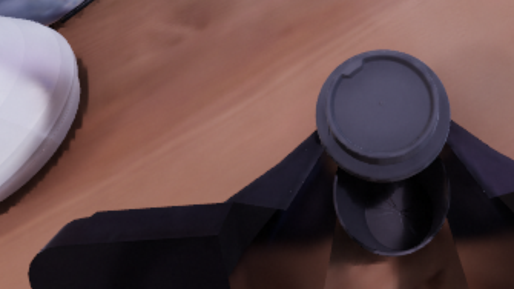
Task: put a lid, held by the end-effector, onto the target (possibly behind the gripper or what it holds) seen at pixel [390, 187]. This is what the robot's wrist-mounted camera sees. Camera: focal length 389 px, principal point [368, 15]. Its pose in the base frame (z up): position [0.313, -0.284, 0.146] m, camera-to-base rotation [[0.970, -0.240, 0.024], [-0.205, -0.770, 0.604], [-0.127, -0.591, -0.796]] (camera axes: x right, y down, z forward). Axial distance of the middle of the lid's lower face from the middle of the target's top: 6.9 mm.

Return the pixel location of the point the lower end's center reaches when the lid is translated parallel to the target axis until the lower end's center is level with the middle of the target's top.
[384, 121]
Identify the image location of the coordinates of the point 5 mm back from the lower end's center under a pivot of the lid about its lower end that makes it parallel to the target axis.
[380, 104]
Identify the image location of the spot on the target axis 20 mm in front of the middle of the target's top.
[383, 165]
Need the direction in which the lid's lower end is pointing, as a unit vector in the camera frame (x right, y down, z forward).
[0.06, 0.58, 0.82]
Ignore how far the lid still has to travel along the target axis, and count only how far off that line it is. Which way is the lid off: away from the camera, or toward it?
away
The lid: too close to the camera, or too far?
Too far
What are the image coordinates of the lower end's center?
[382, 111]
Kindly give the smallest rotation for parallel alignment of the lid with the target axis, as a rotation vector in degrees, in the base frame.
[-2, -3, 0]
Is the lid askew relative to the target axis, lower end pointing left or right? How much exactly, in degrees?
left, 3 degrees
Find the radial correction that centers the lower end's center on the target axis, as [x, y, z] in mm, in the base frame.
[-2.7, -17.7, 0.0]
